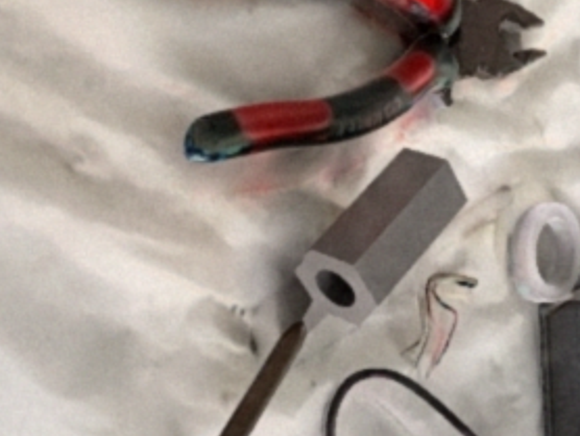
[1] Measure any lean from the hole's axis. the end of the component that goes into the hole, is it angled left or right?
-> left
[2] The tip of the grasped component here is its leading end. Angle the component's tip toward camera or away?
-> toward
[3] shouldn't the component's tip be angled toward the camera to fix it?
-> yes
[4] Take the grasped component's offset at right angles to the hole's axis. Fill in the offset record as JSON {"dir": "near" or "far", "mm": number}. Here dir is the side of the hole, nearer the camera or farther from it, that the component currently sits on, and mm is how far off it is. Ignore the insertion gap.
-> {"dir": "near", "mm": 4}
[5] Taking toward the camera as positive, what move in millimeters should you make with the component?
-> -4 mm
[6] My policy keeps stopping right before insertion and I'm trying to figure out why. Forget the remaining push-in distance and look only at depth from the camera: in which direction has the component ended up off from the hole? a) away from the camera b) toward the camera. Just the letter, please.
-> b
